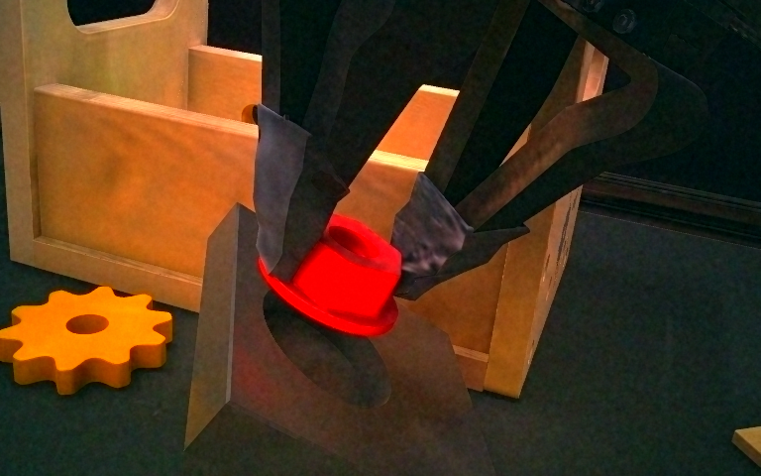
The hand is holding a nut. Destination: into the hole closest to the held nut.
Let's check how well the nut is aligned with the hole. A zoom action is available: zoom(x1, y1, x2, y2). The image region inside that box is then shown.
zoom(170, 176, 470, 476)
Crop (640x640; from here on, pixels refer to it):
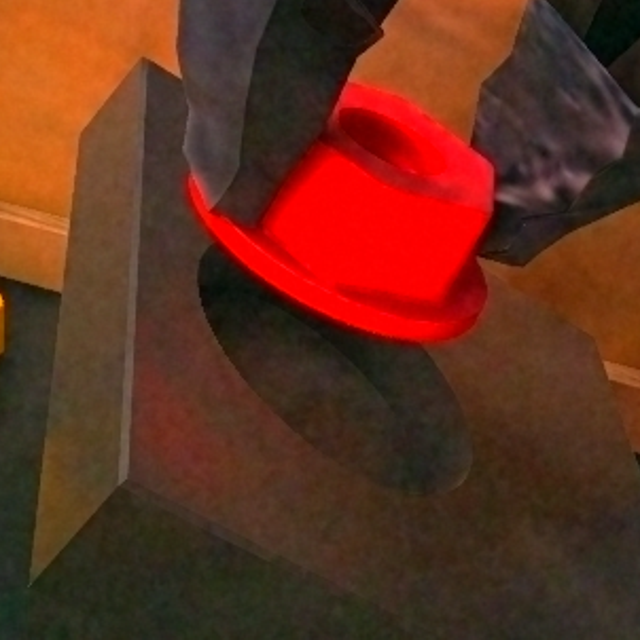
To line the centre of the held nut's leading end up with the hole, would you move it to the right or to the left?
Right
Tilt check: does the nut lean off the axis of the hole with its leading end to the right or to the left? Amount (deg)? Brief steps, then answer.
Leading end at [334, 244]
10 mm back along its center line: [377, 167]
If it were straight, that would be at [393, 178]
The difference has a component of 18.9 px to the left
At about 9.54 px/mm, that's 18.9 / 9.54 = 2.0 mm
Its back end leans asin(2.0 / 10) = 12° that way, so its leading end points to the right
Answer: Right, 12°
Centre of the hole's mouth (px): [339, 359]
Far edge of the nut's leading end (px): [378, 199]
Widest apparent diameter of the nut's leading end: 323 px
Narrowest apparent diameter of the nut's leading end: 130 px
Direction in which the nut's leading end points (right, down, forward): [-0.46, 0.82, 0.32]
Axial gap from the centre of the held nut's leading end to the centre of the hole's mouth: 10.4 mm
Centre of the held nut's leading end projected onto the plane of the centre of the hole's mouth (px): [276, 310]
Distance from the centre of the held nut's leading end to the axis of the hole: 8.8 mm
